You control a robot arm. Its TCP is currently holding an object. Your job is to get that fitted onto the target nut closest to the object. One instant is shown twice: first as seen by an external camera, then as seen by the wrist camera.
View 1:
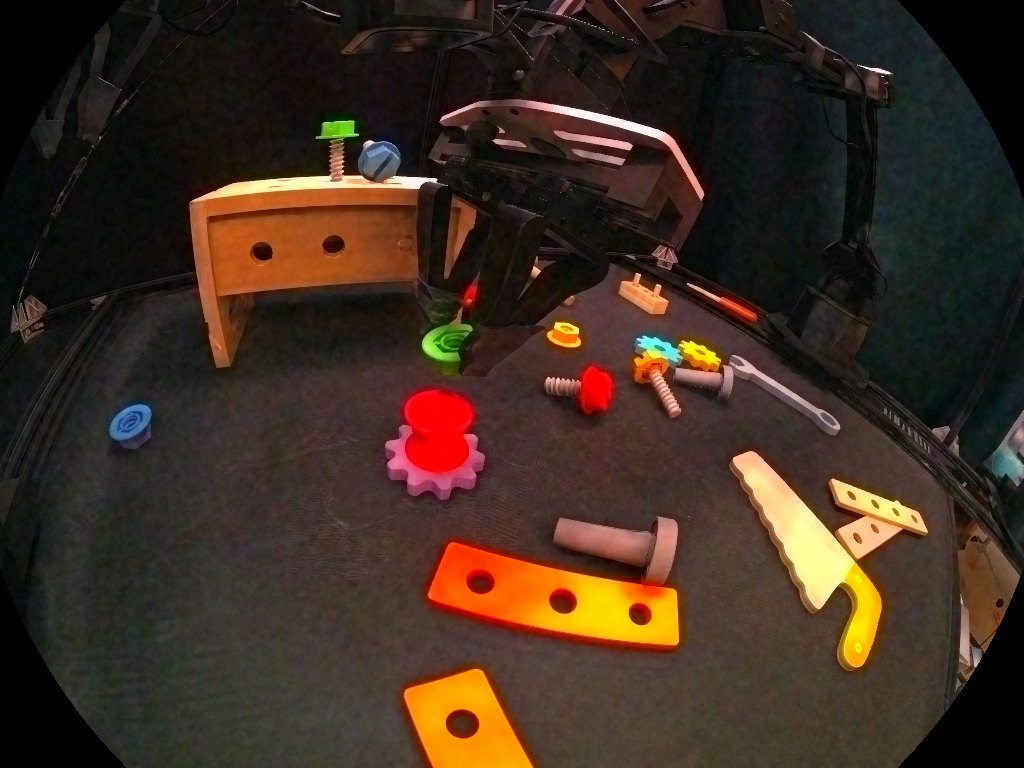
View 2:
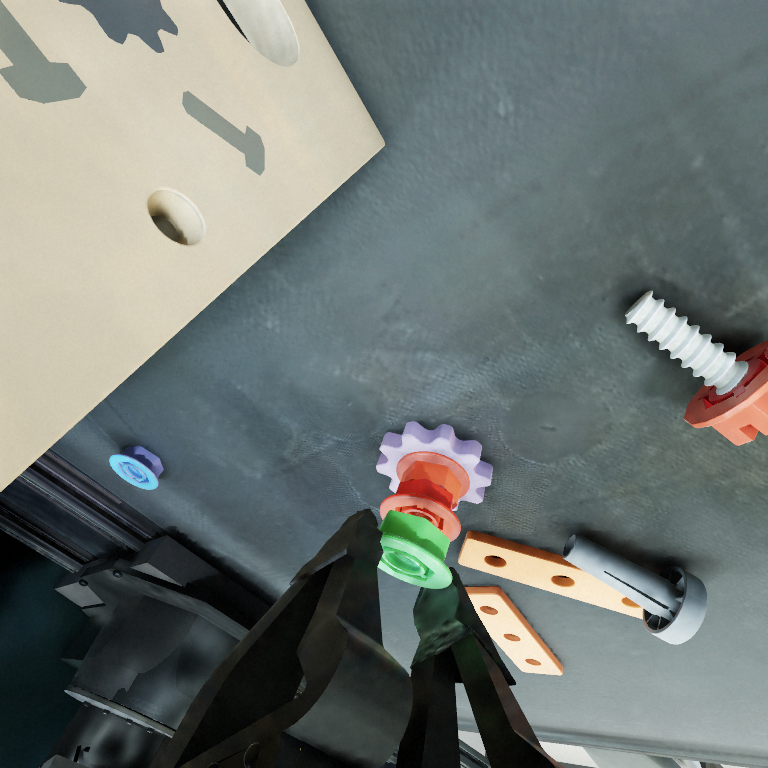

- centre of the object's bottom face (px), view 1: (456, 360)
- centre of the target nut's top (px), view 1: (439, 410)
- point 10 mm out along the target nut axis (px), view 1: (440, 393)
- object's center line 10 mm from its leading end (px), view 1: (456, 344)
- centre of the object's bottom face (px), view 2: (415, 530)
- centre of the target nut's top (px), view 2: (418, 522)
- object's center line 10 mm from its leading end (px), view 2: (405, 556)
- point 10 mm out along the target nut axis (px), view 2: (413, 543)
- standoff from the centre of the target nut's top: 16.8 mm
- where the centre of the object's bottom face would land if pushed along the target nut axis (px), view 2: (425, 492)
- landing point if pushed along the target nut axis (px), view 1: (454, 387)
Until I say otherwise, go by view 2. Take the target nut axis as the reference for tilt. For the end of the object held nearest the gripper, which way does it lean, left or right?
left
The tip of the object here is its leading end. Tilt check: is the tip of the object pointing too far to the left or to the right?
right
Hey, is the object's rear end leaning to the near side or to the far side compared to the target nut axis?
far side
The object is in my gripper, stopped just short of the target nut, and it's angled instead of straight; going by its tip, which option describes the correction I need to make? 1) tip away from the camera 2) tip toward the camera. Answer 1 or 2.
1
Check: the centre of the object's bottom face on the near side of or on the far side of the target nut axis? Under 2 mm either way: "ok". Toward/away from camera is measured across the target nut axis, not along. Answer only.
near side
